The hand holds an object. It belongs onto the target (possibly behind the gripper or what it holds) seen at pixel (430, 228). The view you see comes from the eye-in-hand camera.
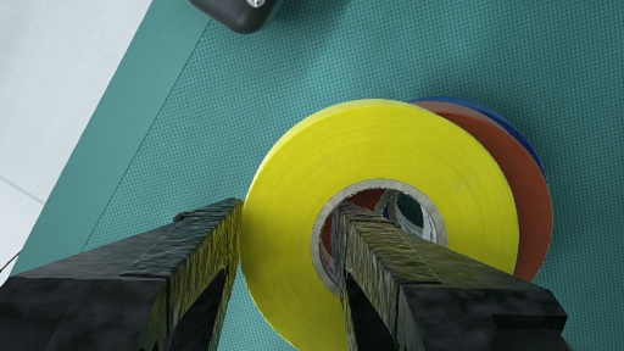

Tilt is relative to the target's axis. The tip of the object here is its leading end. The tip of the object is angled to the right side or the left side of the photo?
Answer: It is angled to the left side.

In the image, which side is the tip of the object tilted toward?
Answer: Left

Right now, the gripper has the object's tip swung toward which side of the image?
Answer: Left

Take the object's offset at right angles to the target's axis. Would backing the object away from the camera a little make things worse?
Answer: No

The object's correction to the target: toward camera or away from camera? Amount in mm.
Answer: Away from camera, 7 mm.

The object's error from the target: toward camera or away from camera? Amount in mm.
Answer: Toward camera, 7 mm.

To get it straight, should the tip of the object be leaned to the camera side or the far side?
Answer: Lean it 3.6° to the camera side.

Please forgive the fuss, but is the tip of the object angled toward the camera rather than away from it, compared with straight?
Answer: No

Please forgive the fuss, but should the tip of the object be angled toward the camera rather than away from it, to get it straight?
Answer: Yes

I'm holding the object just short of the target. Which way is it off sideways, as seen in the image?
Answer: Left.

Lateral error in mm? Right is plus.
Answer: -18 mm

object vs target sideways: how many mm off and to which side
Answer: 18 mm, left
